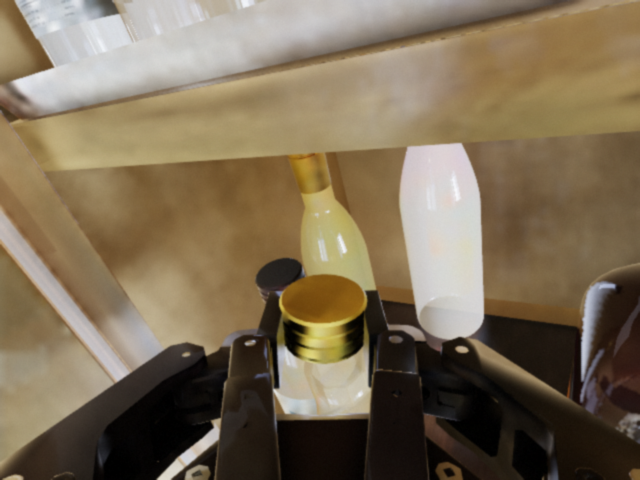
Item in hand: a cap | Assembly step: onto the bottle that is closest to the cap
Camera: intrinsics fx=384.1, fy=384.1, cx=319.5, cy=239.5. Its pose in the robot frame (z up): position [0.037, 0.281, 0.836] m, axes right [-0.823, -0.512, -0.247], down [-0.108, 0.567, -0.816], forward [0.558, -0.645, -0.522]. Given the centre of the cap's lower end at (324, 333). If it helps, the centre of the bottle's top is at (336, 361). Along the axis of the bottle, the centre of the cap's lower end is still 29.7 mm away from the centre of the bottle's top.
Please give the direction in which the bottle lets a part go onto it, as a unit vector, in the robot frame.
[0.00, 0.00, -1.00]
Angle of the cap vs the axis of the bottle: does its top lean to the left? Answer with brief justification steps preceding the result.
Lower end at (324, 333)
10 mm back along its center line: (323, 313)
If it were straight, that would be at (318, 316)
The difference has a component of 5.6 px to the right
At about 2.51 px/mm, that's 5.6 / 2.51 = 2.2 mm
Its top leans asin(2.2 / 10) = 13° that way, so its lower end points to the left
So: No
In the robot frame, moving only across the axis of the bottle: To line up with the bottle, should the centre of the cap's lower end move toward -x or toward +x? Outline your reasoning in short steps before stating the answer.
Move to the right ≈ 0.9 mm, along [-0.70, -0.71, 0.00]
Move further from the camera ≈ 9.6 mm, along [0.71, -0.70, 0.00]
x: 0.9 × -0.7 + 9.6 × 0.71 = 6.2 mm
So: +x
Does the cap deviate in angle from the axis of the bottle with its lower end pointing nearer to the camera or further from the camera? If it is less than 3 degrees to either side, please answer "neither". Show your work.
Lower end at (324, 333)
10 mm back along its center line: (323, 313)
If it were straight, that would be at (318, 316)
The difference has a component of 0.7 px further from the camera
At about 1.7 px/mm, that's 0.7 / 1.7 = 0.4 mm
Its top leans asin(0.4 / 10) = 2° that way, so its lower end points nearer to the camera
So: neither
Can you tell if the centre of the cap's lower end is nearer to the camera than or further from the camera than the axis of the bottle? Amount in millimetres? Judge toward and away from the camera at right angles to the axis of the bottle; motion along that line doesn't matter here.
Nearer, 9.6 mm
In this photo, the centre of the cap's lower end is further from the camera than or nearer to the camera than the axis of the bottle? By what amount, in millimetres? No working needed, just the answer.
Nearer, 9.6 mm
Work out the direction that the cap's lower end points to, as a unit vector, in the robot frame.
[0.13, 0.19, -0.97]
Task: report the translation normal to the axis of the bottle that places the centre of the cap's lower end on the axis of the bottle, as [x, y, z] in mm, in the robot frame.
[6.2, -7.4, 0.0]
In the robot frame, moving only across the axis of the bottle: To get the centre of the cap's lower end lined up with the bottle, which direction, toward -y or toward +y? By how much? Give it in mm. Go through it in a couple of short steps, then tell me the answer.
Move to the right ≈ 0.9 mm, along [-0.70, -0.71, 0.00]
Move further from the camera ≈ 9.6 mm, along [0.71, -0.70, 0.00]
y: 0.9 × -0.71 + 9.6 × -0.7 = -7.4 mm
So: -y, 7.4 mm
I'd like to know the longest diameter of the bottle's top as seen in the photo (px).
68 px
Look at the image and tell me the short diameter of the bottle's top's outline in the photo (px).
54 px
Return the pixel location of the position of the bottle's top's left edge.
(304, 373)
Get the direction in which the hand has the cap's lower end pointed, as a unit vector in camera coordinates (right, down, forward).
[0.04, 0.89, 0.46]
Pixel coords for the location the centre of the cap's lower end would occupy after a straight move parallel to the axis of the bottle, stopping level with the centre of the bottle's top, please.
(340, 378)
